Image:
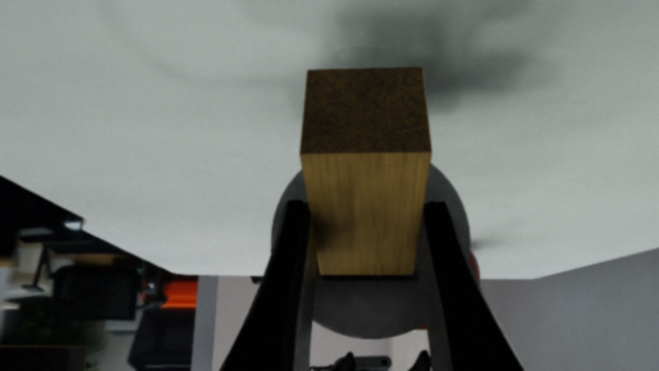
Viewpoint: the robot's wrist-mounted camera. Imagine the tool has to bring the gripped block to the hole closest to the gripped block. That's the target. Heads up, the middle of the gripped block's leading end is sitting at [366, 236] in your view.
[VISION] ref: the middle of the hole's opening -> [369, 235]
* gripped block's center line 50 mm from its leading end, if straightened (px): [365, 196]
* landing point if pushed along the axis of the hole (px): [366, 240]
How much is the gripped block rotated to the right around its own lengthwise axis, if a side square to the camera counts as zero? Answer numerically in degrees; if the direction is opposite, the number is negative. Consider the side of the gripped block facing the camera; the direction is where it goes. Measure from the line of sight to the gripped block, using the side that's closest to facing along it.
0
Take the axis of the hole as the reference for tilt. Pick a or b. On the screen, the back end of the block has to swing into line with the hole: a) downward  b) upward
a
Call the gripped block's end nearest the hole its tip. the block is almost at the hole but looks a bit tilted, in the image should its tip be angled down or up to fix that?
its tip should be angled up.
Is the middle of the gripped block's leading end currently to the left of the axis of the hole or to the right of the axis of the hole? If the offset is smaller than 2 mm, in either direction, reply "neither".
neither
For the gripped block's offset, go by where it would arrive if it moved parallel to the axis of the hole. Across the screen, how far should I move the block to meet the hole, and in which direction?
1 mm to the right
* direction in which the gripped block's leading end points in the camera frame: [0.06, 0.59, 0.80]
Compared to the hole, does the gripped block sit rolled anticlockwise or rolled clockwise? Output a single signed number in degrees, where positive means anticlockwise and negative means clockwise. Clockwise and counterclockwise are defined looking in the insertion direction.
0
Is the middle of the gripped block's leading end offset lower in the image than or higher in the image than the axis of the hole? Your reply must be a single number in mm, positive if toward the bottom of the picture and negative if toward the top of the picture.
2
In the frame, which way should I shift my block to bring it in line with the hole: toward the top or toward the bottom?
top
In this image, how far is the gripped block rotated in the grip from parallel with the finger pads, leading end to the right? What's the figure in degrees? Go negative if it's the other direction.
0
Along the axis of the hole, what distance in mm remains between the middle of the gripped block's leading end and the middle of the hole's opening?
Hard to tell when looking along the axis: about 4 to 22 mm. A side view would settle it.
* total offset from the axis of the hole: 2 mm
